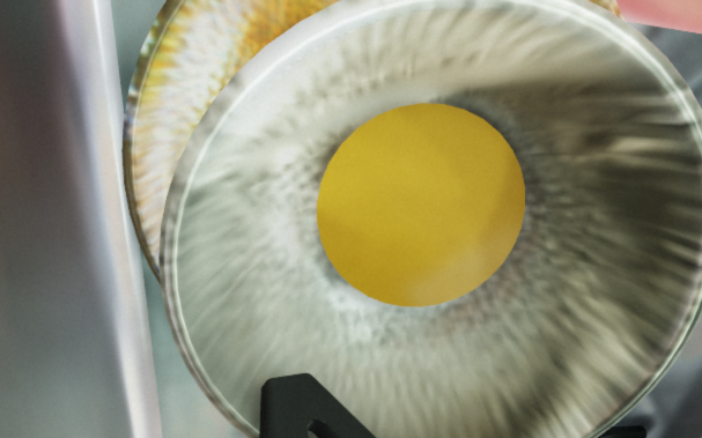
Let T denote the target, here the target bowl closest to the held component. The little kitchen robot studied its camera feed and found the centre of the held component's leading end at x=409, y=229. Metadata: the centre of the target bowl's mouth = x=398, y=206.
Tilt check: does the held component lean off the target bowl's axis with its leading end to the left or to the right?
Right

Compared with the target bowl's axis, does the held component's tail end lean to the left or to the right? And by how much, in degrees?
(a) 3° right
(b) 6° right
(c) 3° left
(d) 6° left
d

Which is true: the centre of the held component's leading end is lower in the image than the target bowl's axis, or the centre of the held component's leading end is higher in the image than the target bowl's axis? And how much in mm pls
2.4 mm lower

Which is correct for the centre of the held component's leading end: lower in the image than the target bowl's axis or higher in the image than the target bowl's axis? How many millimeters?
2.4 mm lower

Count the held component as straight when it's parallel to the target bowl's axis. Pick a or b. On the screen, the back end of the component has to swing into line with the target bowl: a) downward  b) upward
a

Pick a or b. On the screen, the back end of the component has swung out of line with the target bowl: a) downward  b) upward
b
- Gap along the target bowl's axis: 15.0 mm
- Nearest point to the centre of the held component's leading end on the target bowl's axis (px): x=408, y=222
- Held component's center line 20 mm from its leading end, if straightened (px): x=426, y=257
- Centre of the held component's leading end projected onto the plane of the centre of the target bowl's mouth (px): x=399, y=213
